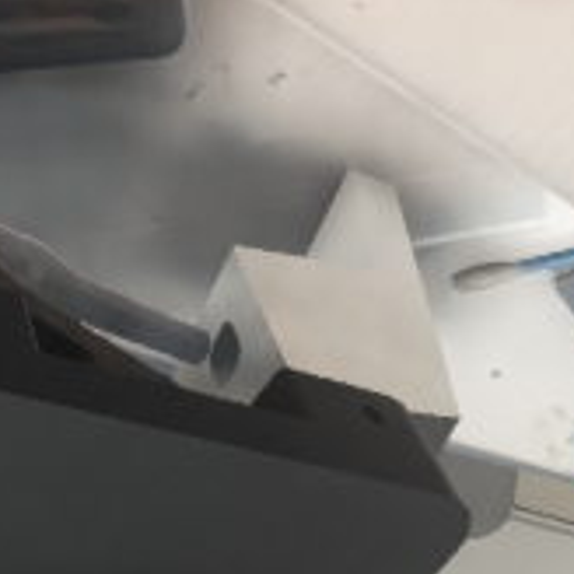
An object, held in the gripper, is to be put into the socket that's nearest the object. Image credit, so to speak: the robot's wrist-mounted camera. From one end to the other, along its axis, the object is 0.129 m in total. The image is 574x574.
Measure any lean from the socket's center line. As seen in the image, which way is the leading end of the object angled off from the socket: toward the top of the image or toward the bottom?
bottom
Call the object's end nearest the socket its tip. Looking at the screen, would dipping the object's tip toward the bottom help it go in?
No
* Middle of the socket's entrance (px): [224, 354]
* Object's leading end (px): [205, 350]
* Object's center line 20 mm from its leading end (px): [102, 308]
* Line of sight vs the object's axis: 66 degrees
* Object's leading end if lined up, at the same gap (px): [201, 351]
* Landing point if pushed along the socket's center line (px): [229, 354]
